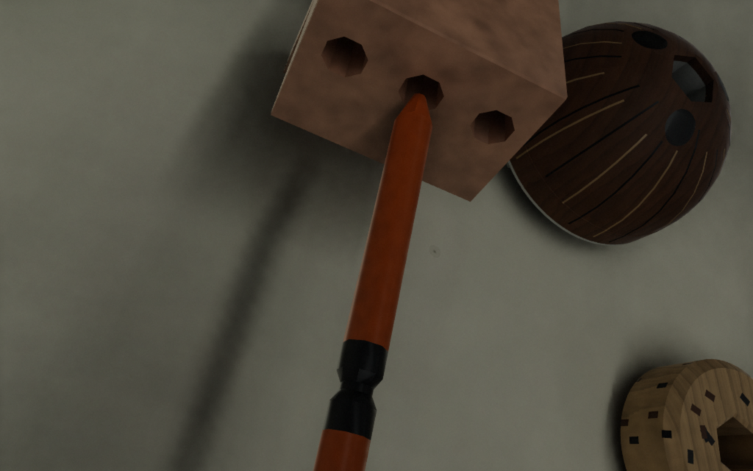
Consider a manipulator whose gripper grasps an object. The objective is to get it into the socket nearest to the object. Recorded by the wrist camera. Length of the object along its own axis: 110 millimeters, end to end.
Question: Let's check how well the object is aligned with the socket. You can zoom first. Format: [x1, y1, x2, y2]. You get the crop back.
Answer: [330, 40, 510, 220]
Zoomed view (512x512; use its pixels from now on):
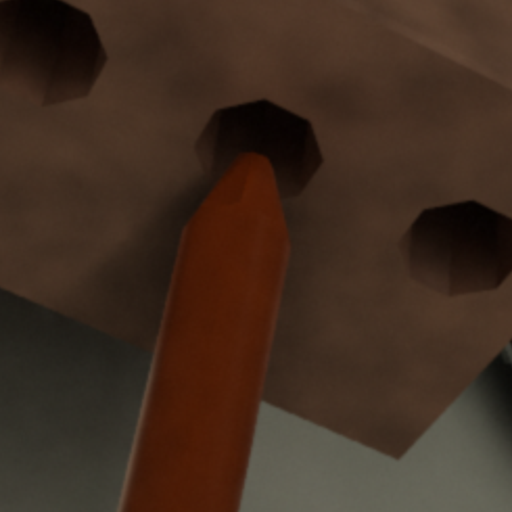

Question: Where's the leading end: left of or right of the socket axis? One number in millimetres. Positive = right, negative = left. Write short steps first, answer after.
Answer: Leading end at x=252, y=165, socket at x=258, y=153
Gap along the axis ≈ 0.4 mm
Pushed straight in, it lands at x=253, y=161
Its miss has a component of 3.8 px left
Scale that way ≈ 15.24 px/mm
Offset = 3.8 / 15.24 = 0.2 mm
Answer: -0.2

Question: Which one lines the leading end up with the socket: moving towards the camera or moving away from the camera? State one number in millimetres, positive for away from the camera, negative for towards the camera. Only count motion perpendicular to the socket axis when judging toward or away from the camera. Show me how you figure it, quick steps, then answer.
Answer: Leading end at x=252, y=165, socket at x=258, y=153
Gap along the axis ≈ 0.4 mm
Pushed straight in, it lands at x=253, y=161
Its miss has a component of 8.4 px away from the camera
Scale that way ≈ 12.35 px/mm
Offset = 8.4 / 12.35 = 0.7 mm
Answer: -0.7

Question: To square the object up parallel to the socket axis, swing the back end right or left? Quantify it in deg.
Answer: Right, 3°

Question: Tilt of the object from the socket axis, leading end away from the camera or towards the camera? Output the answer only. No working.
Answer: Towards

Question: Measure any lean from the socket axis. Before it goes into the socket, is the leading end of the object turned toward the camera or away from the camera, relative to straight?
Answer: toward
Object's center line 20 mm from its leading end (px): x=197, y=421
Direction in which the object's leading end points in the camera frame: [0.20, -0.88, 0.44]
